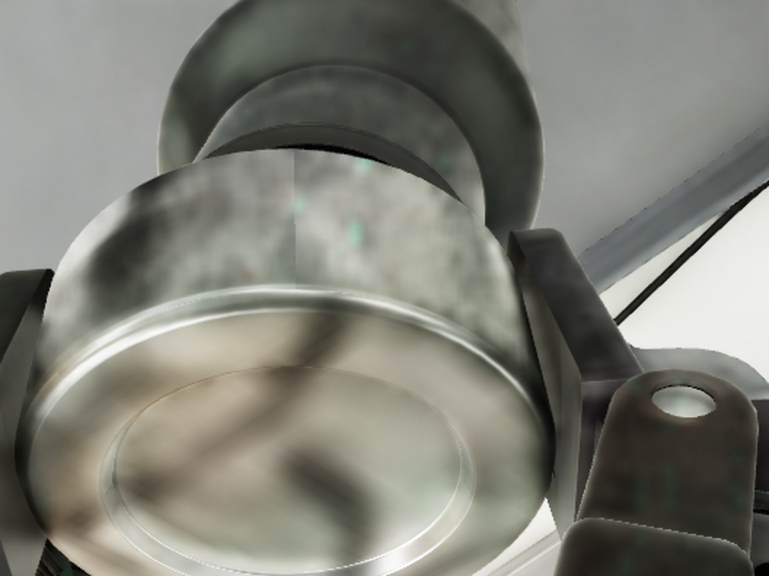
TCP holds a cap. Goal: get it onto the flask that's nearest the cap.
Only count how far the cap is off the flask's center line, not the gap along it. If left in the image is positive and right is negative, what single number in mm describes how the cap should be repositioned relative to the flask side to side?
-2 mm

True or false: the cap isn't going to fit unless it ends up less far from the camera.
False

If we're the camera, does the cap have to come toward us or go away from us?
away from us

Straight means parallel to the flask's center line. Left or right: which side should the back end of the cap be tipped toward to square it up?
Left

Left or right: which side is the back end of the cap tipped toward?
Right

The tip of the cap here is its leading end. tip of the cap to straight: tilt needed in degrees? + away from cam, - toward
+13°
